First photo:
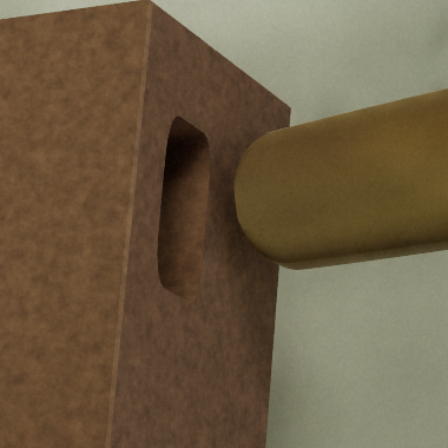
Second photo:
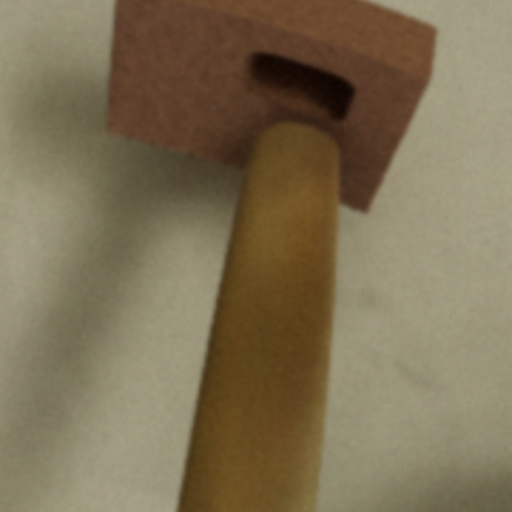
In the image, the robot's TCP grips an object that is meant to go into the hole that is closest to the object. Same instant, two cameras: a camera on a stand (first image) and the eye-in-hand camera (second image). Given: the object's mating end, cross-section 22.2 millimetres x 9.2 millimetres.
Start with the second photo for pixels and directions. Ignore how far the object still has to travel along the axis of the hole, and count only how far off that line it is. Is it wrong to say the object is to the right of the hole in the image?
No
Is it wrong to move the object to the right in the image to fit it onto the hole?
Yes
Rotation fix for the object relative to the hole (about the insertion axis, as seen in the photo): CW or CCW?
CW
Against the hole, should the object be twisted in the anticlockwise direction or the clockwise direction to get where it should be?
clockwise
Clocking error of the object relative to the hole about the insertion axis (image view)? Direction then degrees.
CCW 8 deg
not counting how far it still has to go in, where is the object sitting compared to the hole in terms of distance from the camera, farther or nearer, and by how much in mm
farther, 12.1 mm
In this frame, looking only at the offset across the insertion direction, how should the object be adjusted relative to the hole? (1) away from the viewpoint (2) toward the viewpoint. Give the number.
2
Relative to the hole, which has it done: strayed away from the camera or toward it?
away
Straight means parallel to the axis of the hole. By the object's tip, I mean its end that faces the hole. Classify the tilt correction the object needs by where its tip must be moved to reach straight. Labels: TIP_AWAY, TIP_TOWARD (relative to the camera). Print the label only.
TIP_AWAY
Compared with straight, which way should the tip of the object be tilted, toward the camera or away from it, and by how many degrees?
Away from the camera, 4°
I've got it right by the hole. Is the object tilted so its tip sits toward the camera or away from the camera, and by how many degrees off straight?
Tip toward the camera, 4°
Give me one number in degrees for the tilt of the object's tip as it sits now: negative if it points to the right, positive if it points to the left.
+9°
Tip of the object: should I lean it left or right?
Right.
